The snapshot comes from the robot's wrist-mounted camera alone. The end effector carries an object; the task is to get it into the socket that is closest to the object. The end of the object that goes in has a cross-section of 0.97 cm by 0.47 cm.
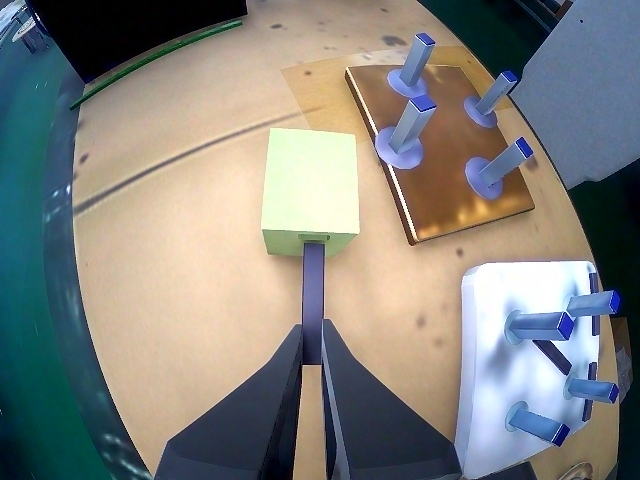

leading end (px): (314, 243)
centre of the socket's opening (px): (314, 237)
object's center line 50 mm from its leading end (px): (311, 359)
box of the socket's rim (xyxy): [298, 233, 329, 240]
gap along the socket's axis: 1.2 mm
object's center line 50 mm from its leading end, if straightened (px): (313, 359)
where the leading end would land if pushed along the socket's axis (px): (314, 240)

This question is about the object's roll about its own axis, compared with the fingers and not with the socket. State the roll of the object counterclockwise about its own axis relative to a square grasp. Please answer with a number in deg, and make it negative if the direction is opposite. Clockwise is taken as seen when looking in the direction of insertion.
-7

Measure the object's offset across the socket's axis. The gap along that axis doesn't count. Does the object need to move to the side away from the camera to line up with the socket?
No

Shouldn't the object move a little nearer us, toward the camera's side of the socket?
Yes
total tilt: 1°
